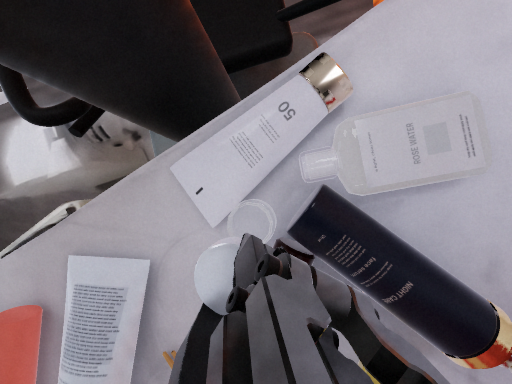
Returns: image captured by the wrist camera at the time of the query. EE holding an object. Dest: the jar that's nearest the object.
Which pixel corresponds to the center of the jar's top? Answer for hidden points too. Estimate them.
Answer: (248, 225)
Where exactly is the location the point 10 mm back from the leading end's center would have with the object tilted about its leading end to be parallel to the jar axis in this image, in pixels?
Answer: (230, 277)
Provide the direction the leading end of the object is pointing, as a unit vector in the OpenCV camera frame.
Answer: [0.18, -0.04, 0.98]
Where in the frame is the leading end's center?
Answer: (235, 270)
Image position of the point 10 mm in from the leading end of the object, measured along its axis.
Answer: (229, 278)
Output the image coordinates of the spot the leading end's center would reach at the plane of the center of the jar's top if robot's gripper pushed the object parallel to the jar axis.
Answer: (248, 251)
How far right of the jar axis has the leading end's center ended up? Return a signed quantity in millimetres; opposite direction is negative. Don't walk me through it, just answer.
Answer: 0
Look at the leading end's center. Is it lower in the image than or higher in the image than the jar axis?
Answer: Lower
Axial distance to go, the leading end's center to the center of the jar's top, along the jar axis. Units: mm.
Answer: Unclear from nearly end-on: roughly 26 to 42 mm. A side view would help.
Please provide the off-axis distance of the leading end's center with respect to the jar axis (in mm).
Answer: 18
